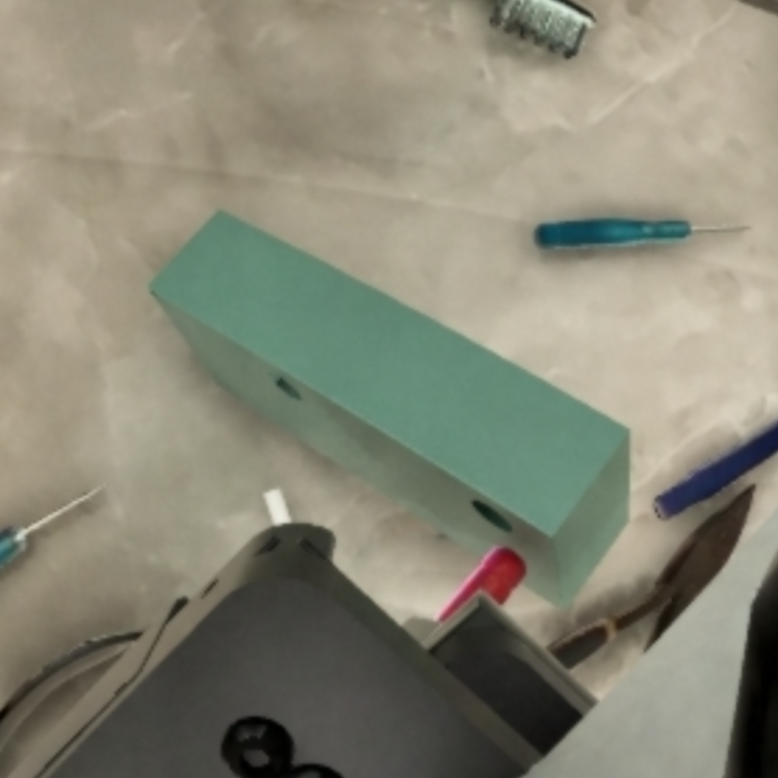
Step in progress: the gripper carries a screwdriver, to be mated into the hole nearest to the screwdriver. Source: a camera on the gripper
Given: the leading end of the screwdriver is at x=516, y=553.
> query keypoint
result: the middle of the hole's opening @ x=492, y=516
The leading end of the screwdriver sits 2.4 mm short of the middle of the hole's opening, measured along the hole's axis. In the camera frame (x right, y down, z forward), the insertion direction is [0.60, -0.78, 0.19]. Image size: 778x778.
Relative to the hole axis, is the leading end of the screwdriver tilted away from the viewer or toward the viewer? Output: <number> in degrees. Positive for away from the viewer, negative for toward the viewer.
-4

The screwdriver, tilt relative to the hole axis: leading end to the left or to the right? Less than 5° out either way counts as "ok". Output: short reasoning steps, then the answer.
Leading end at x=516, y=553
10 mm back along its center line: x=483, y=593
If it were straight, that would be at x=485, y=594
The difference has a component of 2.1 px to the left
At about 5.3 px/mm, that's 2.1 / 5.3 = 0.4 mm
Its rear end leans asin(0.4 / 10) = 2° that way, so its leading end points to the right
So: ok
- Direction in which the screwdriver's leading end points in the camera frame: [0.63, -0.76, 0.12]
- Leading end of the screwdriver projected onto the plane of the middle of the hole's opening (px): x=523, y=543
